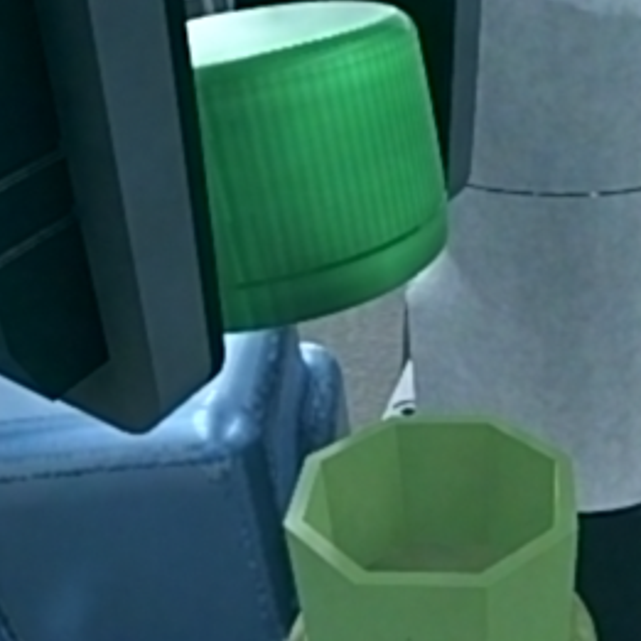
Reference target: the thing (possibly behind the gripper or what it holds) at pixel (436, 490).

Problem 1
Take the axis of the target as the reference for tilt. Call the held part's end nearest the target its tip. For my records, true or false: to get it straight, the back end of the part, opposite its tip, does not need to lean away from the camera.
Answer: False

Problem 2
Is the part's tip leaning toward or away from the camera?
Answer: It's leaning away from the camera.

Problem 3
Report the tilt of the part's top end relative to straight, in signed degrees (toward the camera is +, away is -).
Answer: +3°

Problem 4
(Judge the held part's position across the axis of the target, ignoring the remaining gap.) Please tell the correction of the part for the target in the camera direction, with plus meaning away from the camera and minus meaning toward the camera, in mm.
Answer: -11.6 mm

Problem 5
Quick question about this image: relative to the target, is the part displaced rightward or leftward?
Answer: It's displaced leftward.

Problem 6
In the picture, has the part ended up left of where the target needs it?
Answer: Yes

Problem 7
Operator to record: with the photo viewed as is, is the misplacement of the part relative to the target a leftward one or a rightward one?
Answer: Leftward
